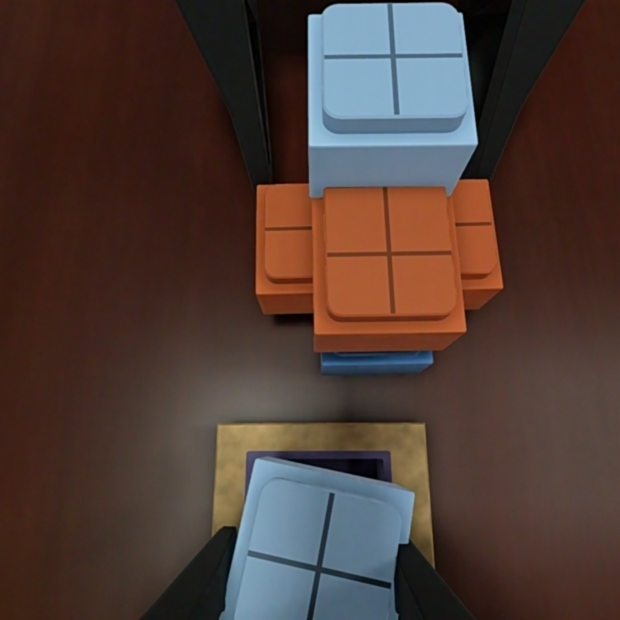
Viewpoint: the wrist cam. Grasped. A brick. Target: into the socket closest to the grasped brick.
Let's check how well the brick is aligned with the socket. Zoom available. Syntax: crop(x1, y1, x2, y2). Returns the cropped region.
crop(220, 360, 480, 620)
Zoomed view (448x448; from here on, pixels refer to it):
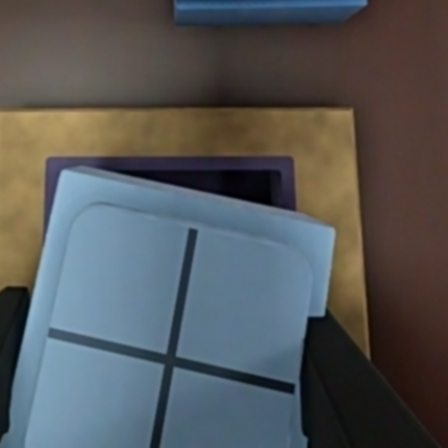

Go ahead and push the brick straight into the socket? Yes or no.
No. Roll the brick 12° anticlockwise, as seen from its tail end. Then push it straight in.

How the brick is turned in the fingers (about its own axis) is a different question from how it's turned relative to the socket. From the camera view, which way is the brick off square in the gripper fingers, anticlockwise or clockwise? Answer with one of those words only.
clockwise

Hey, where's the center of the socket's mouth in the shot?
(170, 290)

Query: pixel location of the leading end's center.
(169, 314)

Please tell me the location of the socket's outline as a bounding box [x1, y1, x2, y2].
[51, 169, 292, 421]

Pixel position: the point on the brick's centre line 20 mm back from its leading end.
(169, 351)

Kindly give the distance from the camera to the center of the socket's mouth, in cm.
13.6 cm

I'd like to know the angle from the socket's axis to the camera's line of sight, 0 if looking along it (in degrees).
9°

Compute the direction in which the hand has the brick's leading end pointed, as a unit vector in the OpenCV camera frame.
[0.02, 0.28, 0.96]

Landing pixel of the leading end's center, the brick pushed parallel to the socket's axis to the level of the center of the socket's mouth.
(169, 291)

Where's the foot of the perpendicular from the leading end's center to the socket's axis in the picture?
(171, 313)
